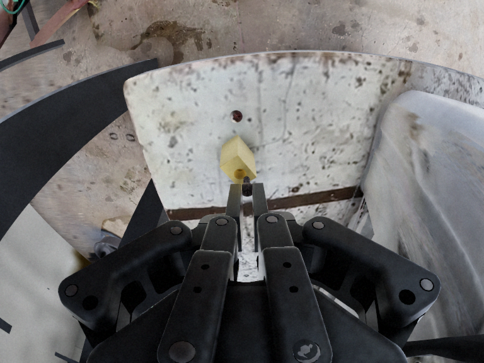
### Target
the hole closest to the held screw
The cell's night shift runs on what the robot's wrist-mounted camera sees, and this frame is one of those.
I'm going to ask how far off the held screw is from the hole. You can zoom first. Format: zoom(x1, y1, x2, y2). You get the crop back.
zoom(190, 130, 290, 230)
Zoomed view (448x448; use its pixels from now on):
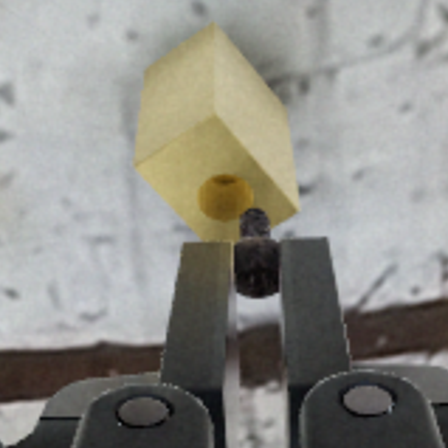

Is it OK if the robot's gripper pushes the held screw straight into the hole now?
No. Swing the held screw's tail end 3° further from the camera, pivoting on its leading end. Move the held screw 4.0 mm to the left and 1.5 mm nearer to the camera. Then slide it straight in.

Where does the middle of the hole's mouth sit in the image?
[225, 198]

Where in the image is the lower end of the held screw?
[252, 210]

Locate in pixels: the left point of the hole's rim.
[196, 199]

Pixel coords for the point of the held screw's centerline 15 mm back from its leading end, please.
[256, 269]

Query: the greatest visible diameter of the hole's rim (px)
56 px

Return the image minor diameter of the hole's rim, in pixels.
47 px

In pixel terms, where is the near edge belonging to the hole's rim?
[223, 173]

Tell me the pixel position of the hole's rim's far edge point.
[226, 221]

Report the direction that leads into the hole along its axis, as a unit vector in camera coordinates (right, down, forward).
[-0.02, -0.58, 0.82]

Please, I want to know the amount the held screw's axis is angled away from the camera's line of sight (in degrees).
31°

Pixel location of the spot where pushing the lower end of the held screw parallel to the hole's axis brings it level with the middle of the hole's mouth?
[252, 205]

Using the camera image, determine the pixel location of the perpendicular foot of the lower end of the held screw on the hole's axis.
[225, 203]

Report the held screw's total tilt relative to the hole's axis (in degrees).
3°
